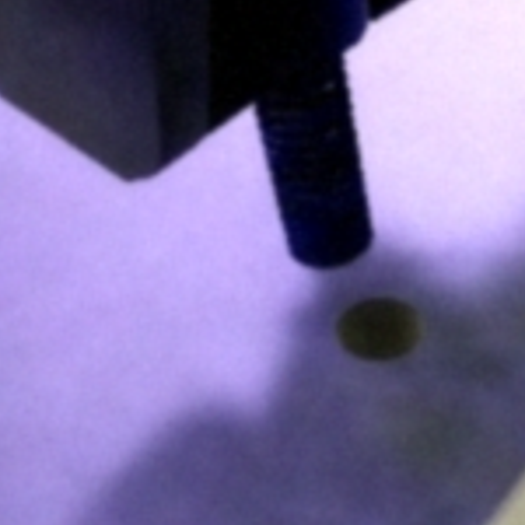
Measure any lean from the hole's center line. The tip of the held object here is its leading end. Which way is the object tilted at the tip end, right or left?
Right
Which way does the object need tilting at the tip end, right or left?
Left
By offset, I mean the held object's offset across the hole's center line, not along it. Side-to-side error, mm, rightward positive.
-3.7 mm
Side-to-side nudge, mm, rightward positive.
3.7 mm
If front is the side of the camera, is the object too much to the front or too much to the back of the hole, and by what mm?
Too much to the back, 2.4 mm.
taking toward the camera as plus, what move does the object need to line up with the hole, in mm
+2.4 mm
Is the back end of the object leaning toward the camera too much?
No
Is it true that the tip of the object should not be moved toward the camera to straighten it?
Yes
